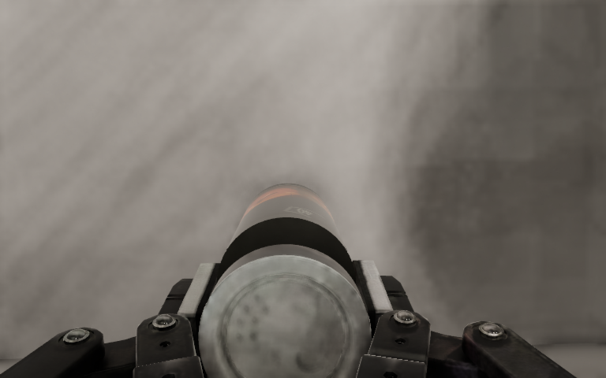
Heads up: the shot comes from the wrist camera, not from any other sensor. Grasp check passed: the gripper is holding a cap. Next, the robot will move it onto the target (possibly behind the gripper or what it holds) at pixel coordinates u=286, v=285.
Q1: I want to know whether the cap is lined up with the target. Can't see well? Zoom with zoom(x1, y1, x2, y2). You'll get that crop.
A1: zoom(150, 68, 460, 378)
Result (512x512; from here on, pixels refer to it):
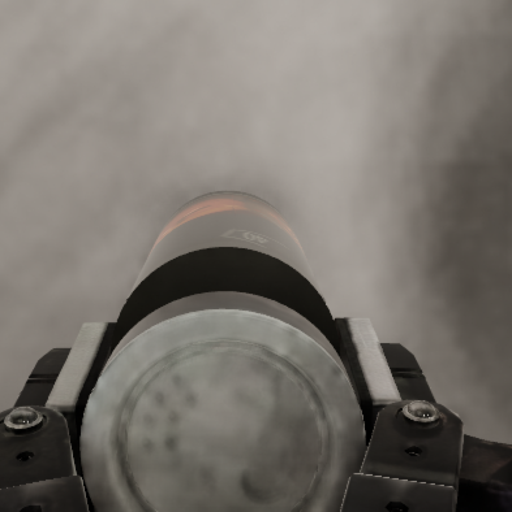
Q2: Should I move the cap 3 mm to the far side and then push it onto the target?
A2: No. That move goes the wrong way. Move the cap 3 mm to the near side. Then push it straight on.
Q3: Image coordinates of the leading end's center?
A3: [224, 418]
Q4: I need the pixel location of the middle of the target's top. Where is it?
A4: [225, 359]
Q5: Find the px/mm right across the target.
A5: 5.7
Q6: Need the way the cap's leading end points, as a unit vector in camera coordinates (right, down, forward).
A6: [-0.01, -0.12, 0.99]
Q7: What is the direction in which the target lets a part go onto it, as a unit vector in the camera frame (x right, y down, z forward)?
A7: [-0.02, -0.14, 0.99]
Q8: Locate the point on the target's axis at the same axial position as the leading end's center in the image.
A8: [224, 397]
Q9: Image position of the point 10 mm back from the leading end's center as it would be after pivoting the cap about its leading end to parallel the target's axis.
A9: [224, 445]
